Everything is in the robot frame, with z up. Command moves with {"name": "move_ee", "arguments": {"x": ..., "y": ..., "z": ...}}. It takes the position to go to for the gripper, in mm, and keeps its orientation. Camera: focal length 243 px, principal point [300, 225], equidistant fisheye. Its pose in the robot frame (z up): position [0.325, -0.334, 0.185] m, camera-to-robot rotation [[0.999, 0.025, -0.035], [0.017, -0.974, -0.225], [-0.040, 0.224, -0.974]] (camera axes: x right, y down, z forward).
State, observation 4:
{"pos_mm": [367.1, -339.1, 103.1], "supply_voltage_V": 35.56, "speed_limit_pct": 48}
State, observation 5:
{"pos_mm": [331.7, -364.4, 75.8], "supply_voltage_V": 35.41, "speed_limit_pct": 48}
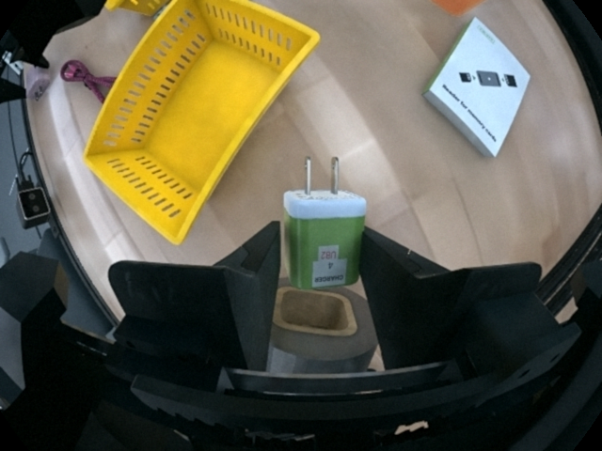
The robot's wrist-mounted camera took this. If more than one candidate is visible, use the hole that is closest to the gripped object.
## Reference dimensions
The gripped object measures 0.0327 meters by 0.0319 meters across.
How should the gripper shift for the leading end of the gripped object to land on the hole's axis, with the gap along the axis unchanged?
{"name": "move_ee", "arguments": {"x": 332.4, "y": -364.5, "z": 75.5}}

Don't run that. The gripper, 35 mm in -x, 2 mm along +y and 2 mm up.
{"name": "move_ee", "arguments": {"x": 296.7, "y": -362.4, "z": 77.8}}
